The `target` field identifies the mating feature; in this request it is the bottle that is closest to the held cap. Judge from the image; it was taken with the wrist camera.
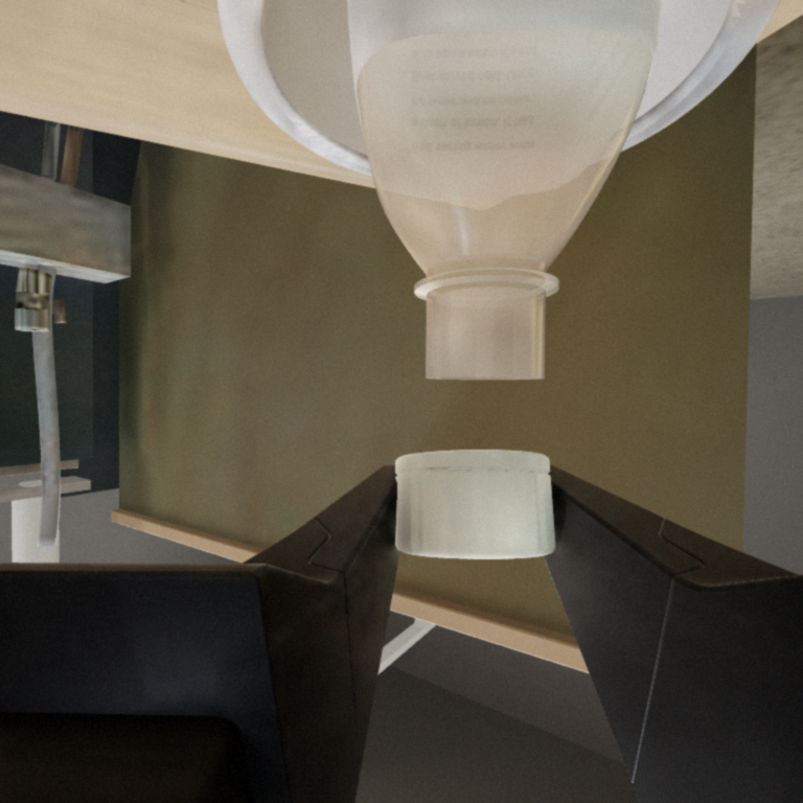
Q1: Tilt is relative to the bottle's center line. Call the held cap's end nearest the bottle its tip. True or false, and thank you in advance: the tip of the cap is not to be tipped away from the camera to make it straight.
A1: True

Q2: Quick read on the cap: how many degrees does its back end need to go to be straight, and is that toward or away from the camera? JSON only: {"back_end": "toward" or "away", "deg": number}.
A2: {"back_end": "away", "deg": 14}

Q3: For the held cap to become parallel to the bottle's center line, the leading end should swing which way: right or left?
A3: right

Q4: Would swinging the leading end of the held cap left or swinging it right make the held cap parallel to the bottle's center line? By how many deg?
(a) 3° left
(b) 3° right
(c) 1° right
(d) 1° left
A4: b

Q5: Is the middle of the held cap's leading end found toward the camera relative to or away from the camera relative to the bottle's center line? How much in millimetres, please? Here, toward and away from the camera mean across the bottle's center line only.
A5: Unclear from this view: somewhere between 5 mm toward and 22 mm away. A closer look or another angle would help.

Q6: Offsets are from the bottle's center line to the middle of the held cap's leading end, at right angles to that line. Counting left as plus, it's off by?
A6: 3 mm

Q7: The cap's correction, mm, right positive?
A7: 3 mm

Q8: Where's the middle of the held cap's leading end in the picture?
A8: [470, 458]

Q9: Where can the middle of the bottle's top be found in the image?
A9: [483, 378]

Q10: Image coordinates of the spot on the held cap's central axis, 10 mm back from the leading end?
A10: [471, 506]

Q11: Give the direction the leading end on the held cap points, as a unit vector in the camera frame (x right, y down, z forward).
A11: [0.00, -0.97, 0.23]

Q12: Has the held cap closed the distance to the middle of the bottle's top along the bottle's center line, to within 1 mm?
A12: no

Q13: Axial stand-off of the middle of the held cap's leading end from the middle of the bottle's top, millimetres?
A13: 17 mm

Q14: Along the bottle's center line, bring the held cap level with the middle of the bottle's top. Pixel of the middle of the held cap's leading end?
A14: [471, 378]
